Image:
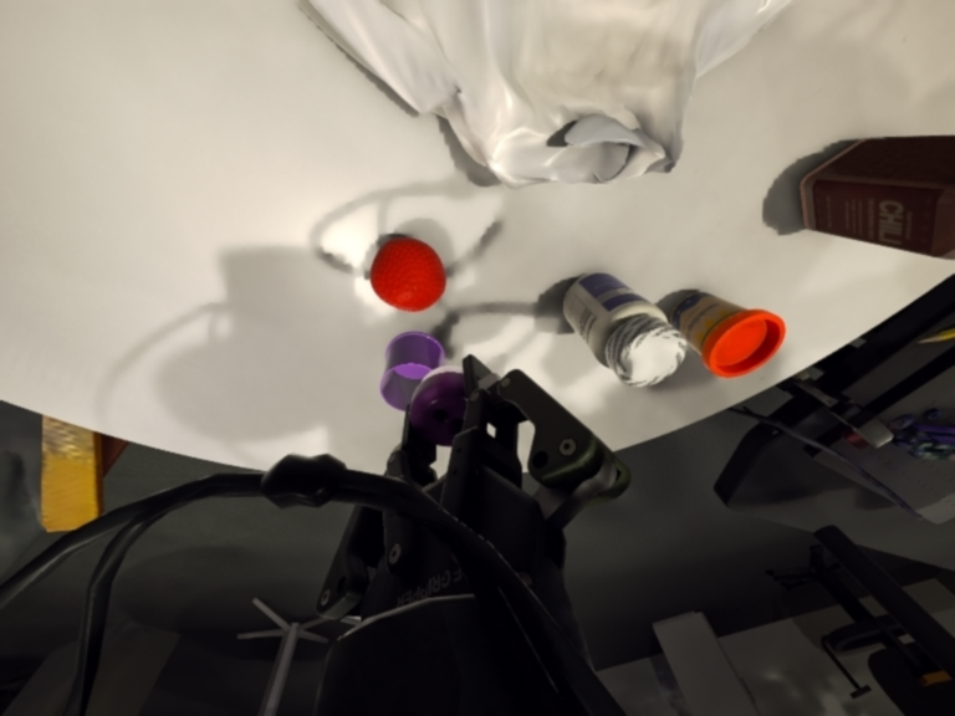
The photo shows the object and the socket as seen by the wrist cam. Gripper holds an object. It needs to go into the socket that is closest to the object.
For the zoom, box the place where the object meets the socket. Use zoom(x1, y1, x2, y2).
zoom(330, 260, 560, 490)
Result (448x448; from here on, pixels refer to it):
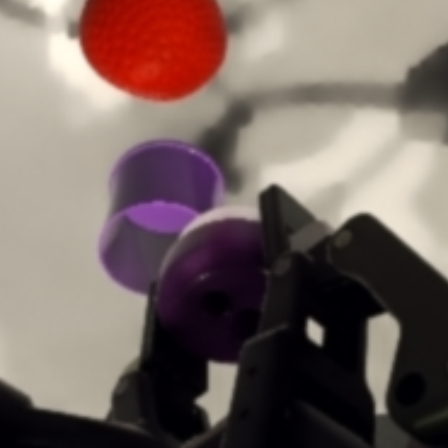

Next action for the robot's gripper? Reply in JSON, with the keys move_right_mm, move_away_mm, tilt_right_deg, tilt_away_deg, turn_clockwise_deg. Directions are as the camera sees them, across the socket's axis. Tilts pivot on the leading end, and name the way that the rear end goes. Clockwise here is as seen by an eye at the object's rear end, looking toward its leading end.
{"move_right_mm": -25.7, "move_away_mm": 14.6, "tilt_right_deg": 4, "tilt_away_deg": 4, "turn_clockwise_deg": 0}

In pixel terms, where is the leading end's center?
(237, 258)

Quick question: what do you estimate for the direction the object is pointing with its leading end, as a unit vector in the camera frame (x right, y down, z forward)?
[-0.05, -0.49, 0.87]

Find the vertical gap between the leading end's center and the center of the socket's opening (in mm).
21

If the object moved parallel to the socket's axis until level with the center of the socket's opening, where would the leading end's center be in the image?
(235, 220)
